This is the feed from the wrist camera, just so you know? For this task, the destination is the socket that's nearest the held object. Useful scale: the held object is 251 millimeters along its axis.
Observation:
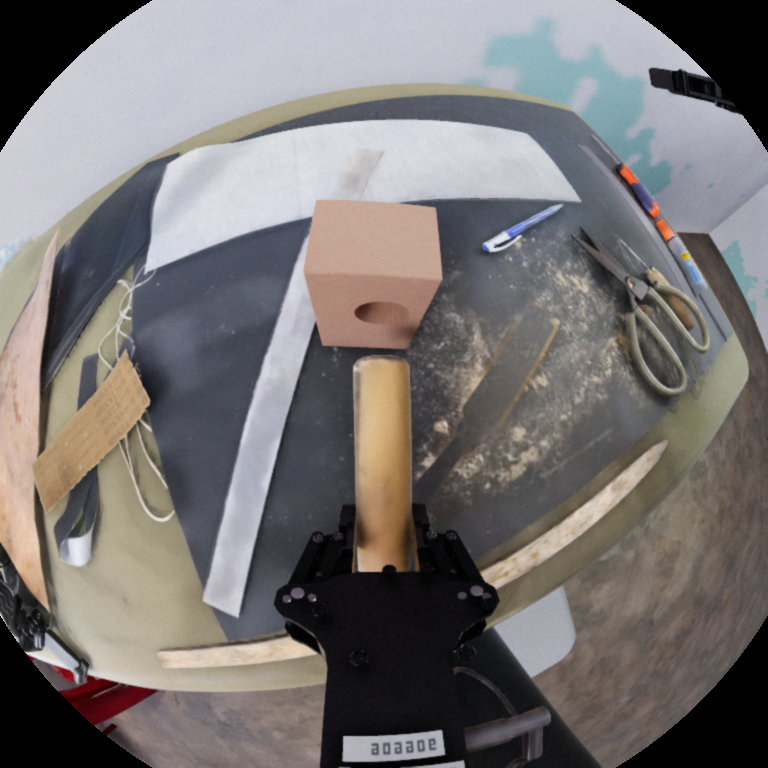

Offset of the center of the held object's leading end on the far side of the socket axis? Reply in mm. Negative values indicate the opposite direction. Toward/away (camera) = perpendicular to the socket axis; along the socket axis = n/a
0
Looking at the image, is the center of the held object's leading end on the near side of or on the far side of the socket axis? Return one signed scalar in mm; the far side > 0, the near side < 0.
0
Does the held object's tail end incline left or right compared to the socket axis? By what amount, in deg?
Right, 1 deg
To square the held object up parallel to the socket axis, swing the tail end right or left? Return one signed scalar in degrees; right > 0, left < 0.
-1
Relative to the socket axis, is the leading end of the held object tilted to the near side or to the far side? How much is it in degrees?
Near side, 4 deg
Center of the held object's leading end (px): (381, 359)
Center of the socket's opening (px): (381, 313)
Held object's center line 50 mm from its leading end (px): (382, 448)
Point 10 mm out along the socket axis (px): (381, 329)
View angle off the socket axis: 65 deg
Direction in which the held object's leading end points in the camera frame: [-0.01, -0.99, 0.14]
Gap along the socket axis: 29 mm
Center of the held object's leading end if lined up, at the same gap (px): (381, 359)
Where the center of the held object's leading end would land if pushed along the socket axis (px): (382, 313)
